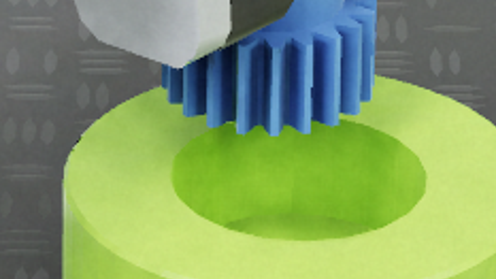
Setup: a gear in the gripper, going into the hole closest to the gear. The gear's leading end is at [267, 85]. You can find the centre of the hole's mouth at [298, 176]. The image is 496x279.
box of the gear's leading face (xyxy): [162, 36, 373, 135]
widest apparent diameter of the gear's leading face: 211 px
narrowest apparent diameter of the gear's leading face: 99 px
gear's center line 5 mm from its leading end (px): [268, 42]
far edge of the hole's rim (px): [300, 114]
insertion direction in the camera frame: [-0.04, 0.86, 0.51]
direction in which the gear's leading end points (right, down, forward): [-0.03, 0.86, 0.50]
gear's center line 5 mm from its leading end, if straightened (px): [268, 43]
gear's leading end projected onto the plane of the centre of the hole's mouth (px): [266, 139]

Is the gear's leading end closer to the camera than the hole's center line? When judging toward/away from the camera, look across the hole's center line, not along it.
no

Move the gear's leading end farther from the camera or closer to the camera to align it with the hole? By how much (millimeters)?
7.8 mm closer

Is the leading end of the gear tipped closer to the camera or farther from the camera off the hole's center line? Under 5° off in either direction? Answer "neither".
neither

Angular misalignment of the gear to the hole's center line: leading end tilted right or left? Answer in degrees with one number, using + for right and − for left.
0
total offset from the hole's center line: 8.5 mm
